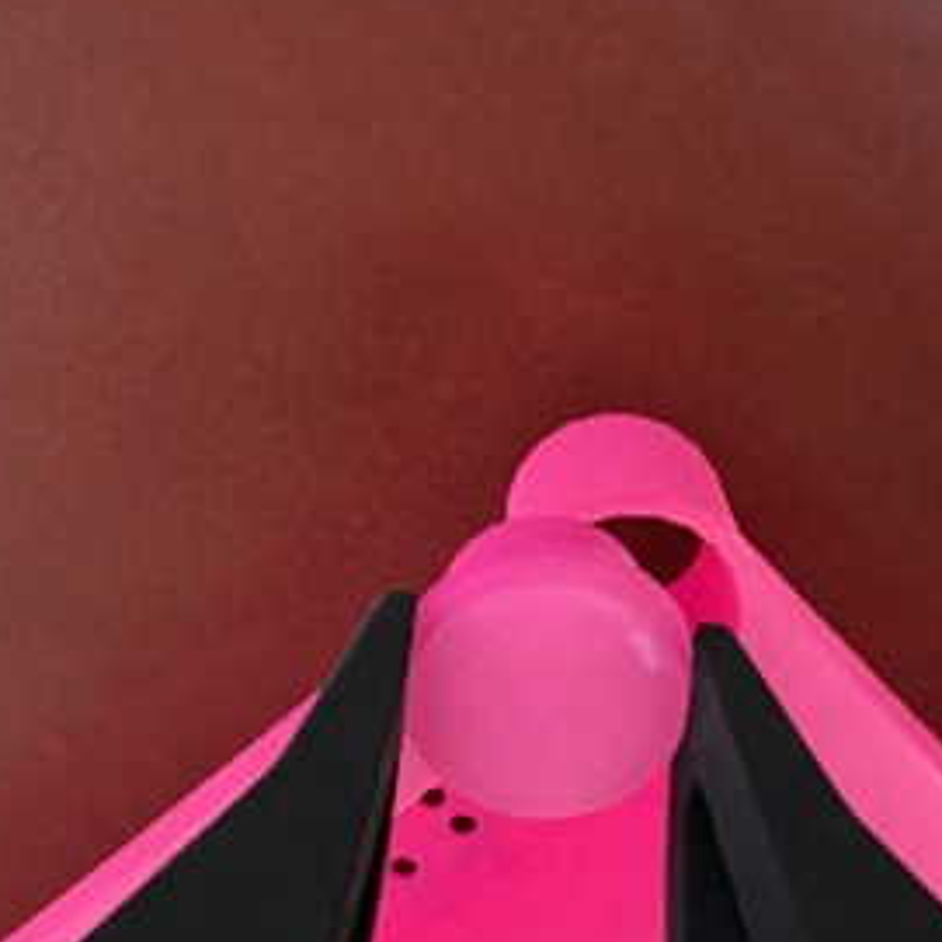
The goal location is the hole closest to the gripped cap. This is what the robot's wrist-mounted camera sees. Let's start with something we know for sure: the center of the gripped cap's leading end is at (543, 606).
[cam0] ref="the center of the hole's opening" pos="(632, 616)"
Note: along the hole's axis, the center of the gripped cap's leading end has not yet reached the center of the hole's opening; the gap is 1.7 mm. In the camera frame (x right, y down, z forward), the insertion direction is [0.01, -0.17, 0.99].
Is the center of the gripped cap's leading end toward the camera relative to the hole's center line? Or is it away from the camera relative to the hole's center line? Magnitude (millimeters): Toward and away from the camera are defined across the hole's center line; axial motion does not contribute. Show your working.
Leading end at (543, 606), hole at (632, 616)
Gap along the axis ≈ 1.7 mm
Pushed straight in, it lands at (543, 600)
Its miss has a component of 24.1 px toward the camera
Scale that way ≈ 8.29 px/mm
Offset = 24.1 / 8.29 = 2.9 mm
So: 2.9 mm toward

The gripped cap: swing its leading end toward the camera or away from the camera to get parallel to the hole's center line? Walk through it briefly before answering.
If it were straight, the gripped cap would be seen about 24° from end-on
It's seen about 29° from end-on
Its back end leans 29 - 24 = 5° away from the camera, so its leading end points toward the camera
So: Away

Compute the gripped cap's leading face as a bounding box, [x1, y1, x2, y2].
[440, 514, 645, 692]

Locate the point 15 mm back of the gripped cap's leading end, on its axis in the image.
(545, 680)

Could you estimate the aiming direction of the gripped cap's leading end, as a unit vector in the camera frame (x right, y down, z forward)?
[0.00, -0.25, 0.97]

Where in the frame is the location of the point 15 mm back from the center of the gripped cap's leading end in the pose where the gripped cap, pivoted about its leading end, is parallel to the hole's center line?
(544, 669)

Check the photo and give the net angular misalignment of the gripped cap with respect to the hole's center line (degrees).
5
